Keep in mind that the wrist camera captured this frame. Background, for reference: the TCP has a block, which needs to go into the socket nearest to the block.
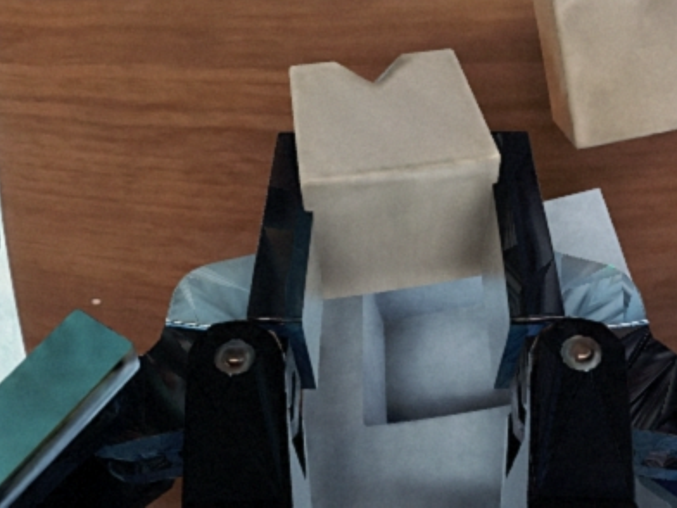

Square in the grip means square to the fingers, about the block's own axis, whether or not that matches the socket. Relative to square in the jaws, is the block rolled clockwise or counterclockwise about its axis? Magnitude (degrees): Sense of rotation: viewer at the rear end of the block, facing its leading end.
10.5 degrees counterclockwise

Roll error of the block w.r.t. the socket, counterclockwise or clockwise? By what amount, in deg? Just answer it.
8.5 degrees counterclockwise

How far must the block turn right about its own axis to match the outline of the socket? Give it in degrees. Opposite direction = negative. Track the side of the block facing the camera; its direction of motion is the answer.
-8.5

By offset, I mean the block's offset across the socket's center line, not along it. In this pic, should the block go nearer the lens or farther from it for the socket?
Nearer

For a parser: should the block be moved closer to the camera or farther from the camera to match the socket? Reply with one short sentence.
It should be moved closer to the camera.

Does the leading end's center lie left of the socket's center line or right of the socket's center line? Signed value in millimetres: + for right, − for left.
-4

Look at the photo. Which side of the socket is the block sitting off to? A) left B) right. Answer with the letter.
A

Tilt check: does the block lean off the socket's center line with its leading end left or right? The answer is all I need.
Left

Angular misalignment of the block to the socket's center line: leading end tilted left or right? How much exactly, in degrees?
13.4 degrees left

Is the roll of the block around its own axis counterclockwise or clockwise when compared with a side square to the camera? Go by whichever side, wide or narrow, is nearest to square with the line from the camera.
Counterclockwise

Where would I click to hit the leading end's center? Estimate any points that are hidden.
(388, 228)

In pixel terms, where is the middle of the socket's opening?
(450, 334)

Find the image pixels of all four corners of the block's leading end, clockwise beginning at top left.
(302, 183), (446, 165), (486, 276), (317, 302)

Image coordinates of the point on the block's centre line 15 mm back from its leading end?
(387, 171)

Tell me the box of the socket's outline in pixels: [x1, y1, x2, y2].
[362, 248, 557, 426]

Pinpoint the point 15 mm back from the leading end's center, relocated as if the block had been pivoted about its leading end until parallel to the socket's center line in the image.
(366, 173)

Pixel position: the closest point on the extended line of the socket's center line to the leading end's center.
(428, 274)

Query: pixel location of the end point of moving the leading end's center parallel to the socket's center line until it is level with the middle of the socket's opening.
(413, 290)
